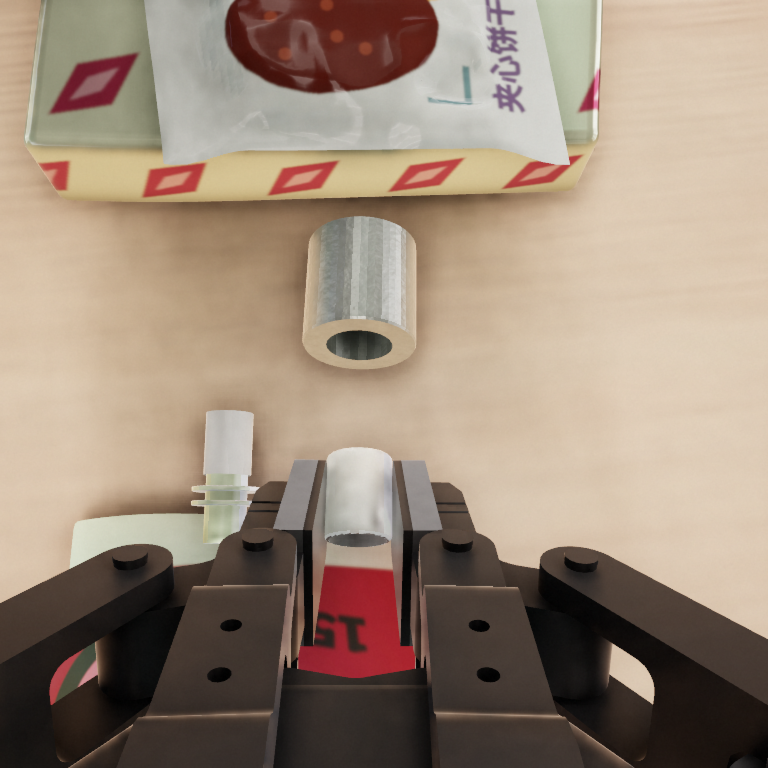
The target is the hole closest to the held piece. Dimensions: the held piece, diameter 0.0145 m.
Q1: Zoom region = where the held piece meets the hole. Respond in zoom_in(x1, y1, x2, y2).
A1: zoom_in(210, 300, 580, 670)
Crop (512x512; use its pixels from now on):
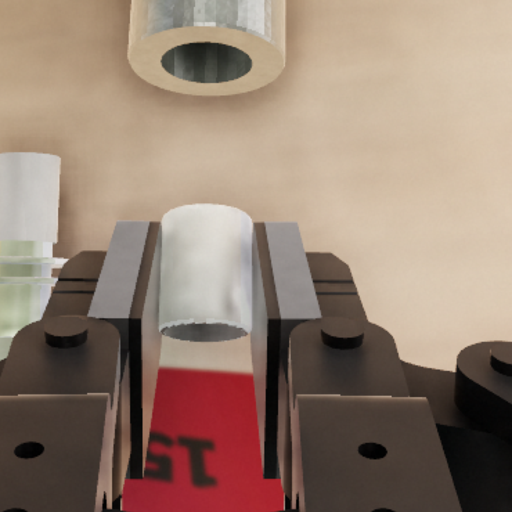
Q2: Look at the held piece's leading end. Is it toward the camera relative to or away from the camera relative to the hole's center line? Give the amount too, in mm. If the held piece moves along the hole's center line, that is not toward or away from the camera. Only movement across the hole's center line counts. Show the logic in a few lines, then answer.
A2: Leading end at (206, 217), hole at (206, 63)
Gap along the axis ≈ 26.6 mm
Pushed straight in, it lands at (211, 68)
Its miss has a component of 5.1 px away from the camera
Scale that way ≈ 2.63 px/mm
Offset = 5.1 / 2.63 = 1.9 mm
=> away, 1.9 mm
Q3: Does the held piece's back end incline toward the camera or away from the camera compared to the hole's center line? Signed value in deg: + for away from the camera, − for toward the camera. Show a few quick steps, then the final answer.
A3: If it were straight, the held piece would be seen about 72° from end-on
It's seen about 71° from end-on
Its back end leans 72 - 71 = 1° toward the camera, so its leading end points away from the camera
=> -1
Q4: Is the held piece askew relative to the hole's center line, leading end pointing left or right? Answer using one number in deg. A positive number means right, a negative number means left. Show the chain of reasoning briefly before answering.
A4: Leading end at (206, 217)
10 mm back along its center line: (205, 278)
If it were straight, that would be at (205, 278)
The difference has a component of 0.6 px right
At about 6.4 px/mm, that's 0.6 / 6.4 = 0.1 mm
Its back end leans asin(0.1 / 10) = 1° that way, so its leading end points left
=> -1
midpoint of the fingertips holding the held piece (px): (206, 298)
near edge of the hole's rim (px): (207, 41)
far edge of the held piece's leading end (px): (206, 231)
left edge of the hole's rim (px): (160, 61)
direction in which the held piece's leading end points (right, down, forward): [0.01, -0.91, 0.42]
